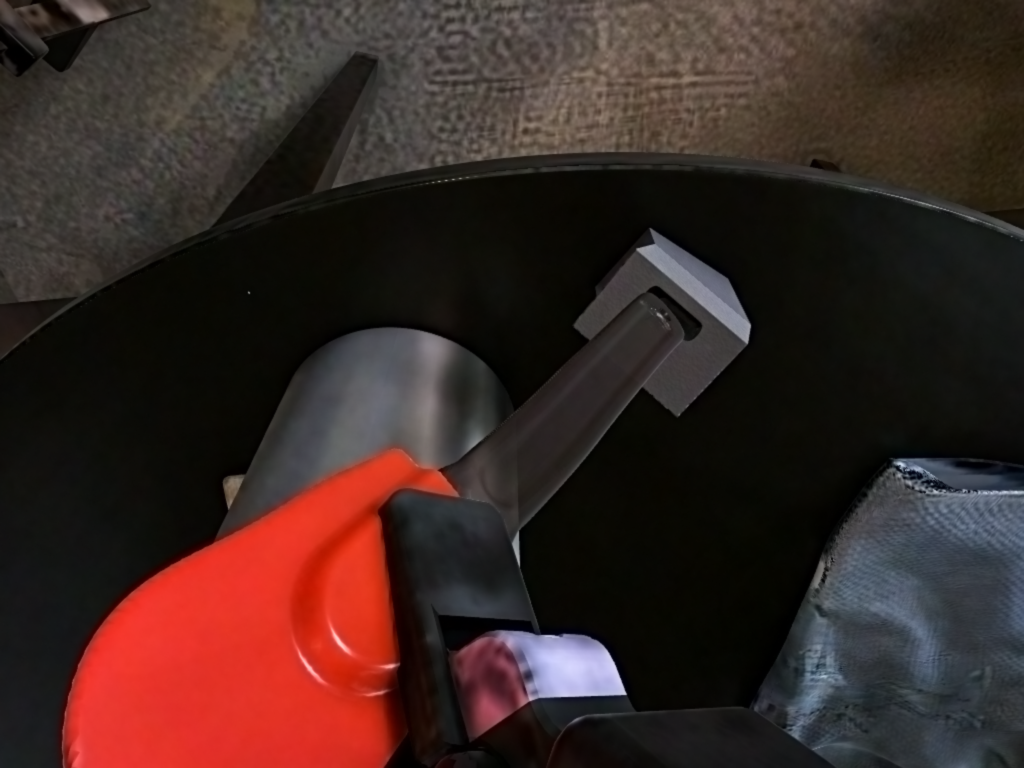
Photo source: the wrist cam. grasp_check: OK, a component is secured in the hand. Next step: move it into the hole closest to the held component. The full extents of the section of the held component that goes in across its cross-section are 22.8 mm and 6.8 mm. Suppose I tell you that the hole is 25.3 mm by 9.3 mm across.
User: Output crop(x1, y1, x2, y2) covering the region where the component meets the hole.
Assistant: crop(600, 250, 740, 390)
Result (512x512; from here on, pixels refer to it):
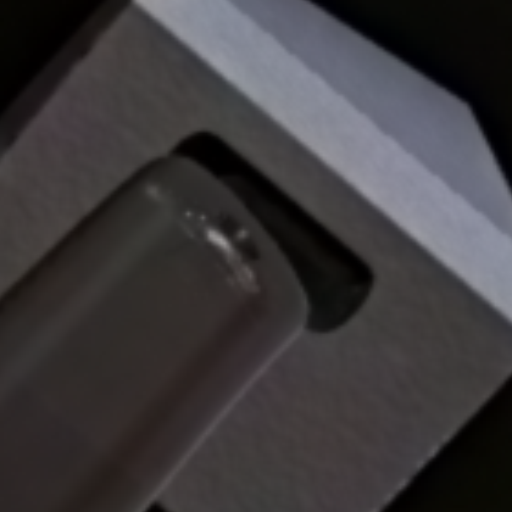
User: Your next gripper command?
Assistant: Swing the component's back end 4 degrees right and 5 degrees up in the image, pivoting on its leading end. Twist it 9 degrees counterclockwise, as seen from its back end. Move the component 2.3 mm right. Then push it straight in.
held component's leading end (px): [235, 236]
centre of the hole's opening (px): [261, 232]
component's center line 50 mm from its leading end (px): [119, 353]
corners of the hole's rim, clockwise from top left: [198, 118], [386, 279], [325, 346], [139, 186]
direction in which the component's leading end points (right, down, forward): [0.38, -0.28, 0.88]
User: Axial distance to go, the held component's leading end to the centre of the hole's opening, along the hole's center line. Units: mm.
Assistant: Hard to tell when looking along the axis: roughly 0 to 19 mm. A look from the side would help.
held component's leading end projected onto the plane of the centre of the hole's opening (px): [239, 232]
